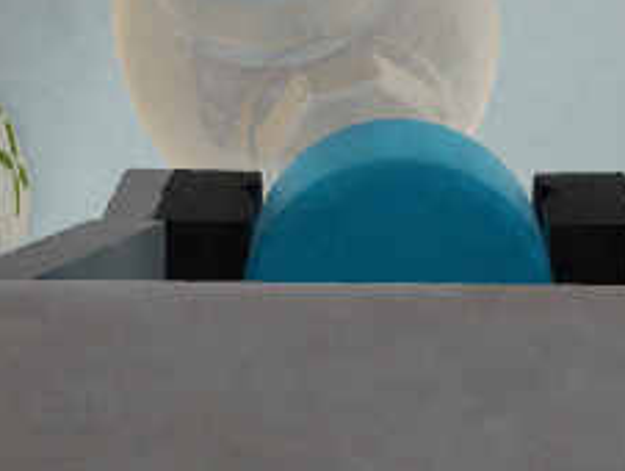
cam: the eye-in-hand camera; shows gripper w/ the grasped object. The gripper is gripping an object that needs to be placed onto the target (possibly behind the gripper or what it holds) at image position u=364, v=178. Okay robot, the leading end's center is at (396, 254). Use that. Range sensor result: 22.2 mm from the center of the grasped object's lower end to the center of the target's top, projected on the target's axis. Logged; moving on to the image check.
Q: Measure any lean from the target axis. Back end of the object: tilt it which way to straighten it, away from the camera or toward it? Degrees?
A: Away from the camera, 4°
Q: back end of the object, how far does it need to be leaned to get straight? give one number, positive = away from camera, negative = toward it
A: +4°
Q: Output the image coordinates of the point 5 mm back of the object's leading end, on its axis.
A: (397, 273)
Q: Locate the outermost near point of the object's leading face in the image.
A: (349, 121)
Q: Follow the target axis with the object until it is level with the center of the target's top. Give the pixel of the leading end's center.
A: (368, 178)
